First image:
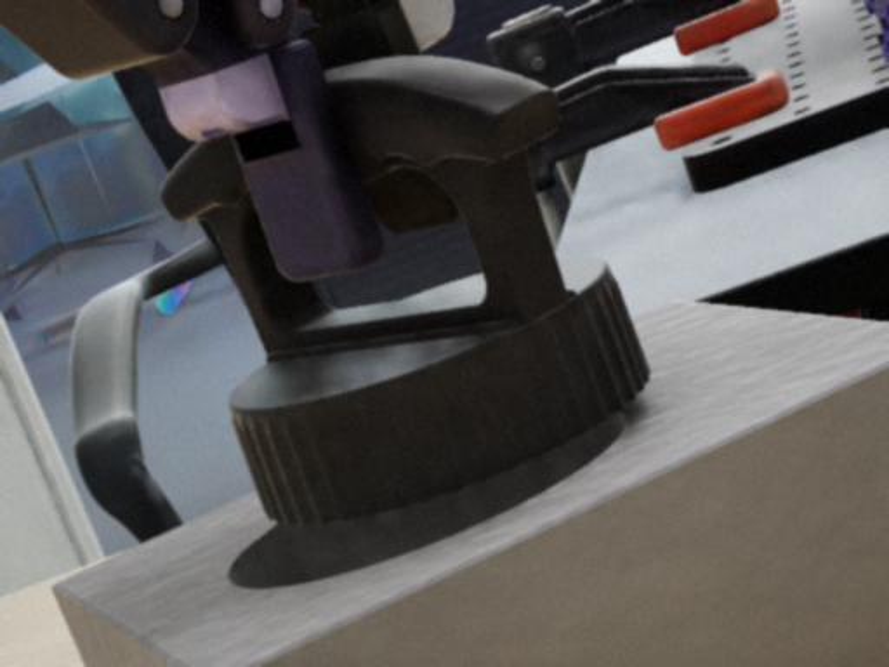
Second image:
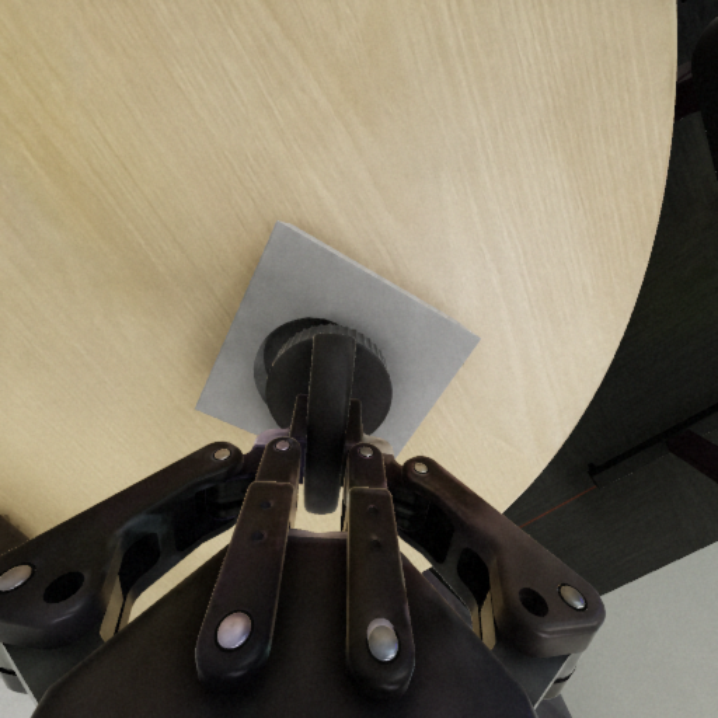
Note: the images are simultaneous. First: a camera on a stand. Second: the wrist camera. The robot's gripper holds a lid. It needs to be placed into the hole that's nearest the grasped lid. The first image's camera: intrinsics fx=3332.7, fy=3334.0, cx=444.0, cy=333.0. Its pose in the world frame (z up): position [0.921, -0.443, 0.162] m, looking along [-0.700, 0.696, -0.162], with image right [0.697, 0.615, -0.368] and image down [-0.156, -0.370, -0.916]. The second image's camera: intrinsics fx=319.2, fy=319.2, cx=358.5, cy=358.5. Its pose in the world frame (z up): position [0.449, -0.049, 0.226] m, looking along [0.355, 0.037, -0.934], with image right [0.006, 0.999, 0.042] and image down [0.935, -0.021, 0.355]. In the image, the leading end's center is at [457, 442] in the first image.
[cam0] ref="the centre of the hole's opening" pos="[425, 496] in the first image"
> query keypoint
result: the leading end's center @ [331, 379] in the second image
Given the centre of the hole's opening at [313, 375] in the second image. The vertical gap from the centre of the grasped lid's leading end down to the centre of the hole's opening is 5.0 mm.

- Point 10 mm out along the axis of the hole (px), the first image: [403, 441]
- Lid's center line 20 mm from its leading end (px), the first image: [416, 332]
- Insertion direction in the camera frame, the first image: [0.37, 0.92, 0.16]
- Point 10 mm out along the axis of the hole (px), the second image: [311, 382]
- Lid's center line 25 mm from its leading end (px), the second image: [329, 401]
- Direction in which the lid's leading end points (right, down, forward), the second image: [-0.05, -0.39, 0.92]
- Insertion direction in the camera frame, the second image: [-0.04, -0.35, 0.93]
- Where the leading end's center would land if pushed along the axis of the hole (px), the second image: [331, 376]
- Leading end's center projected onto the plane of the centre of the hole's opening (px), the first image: [468, 469]
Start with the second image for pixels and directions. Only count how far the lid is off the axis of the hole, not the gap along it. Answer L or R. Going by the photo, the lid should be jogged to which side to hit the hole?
L
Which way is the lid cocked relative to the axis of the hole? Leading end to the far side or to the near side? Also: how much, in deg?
1.8° to the near side
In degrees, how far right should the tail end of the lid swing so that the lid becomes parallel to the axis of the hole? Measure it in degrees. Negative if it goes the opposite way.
-0.6
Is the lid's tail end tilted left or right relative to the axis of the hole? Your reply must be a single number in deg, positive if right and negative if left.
0.6
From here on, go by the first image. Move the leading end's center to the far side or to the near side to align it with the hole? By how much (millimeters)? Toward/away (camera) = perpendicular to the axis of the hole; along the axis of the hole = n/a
6.8 mm to the near side
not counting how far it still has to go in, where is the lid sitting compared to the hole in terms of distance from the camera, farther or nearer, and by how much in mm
farther, 6.8 mm
